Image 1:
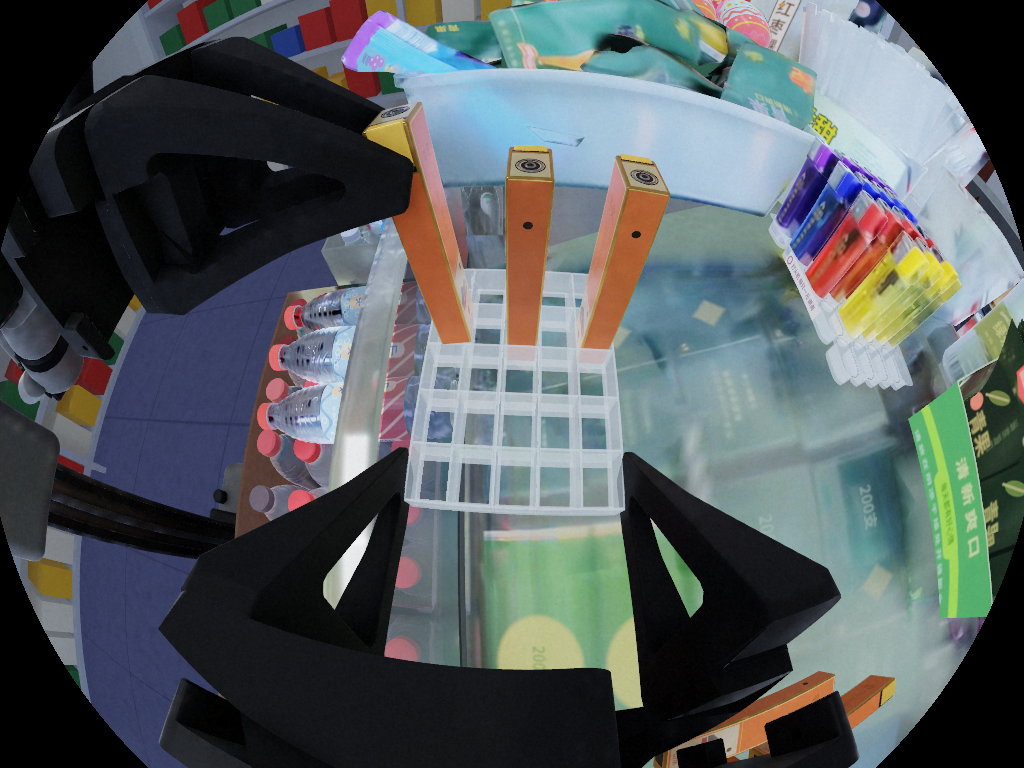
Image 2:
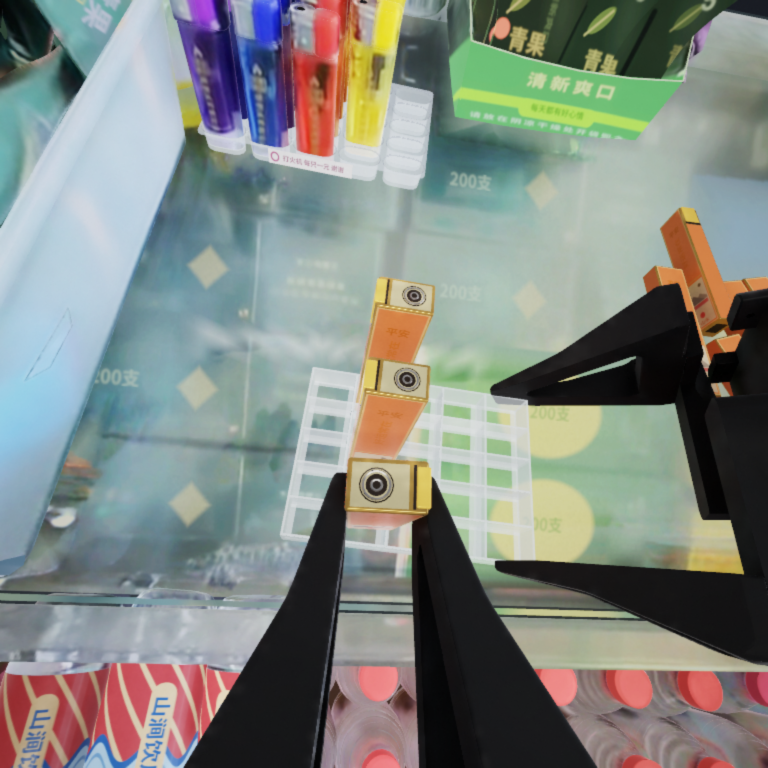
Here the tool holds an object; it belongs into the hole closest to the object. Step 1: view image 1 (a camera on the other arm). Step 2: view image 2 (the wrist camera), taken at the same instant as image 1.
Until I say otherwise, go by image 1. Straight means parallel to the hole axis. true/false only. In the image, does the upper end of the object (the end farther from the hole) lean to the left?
true
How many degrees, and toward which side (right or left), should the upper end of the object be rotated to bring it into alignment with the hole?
4° to the right
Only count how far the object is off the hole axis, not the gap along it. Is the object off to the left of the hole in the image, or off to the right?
It's off to the right.
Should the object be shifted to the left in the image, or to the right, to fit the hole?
It should be shifted to the left.
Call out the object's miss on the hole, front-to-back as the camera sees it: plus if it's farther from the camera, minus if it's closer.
-3.6 mm
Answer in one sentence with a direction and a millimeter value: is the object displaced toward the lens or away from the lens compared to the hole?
It is displaced 3.6 mm toward the lens.
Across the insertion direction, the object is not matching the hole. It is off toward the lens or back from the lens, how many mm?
Toward the lens, 3.6 mm.
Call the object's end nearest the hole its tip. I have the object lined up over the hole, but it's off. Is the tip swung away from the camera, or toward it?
Toward the camera.
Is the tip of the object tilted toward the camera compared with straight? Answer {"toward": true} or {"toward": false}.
{"toward": true}
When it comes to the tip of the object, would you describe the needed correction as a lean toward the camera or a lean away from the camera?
Away
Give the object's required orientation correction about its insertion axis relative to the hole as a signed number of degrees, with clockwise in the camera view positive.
4°
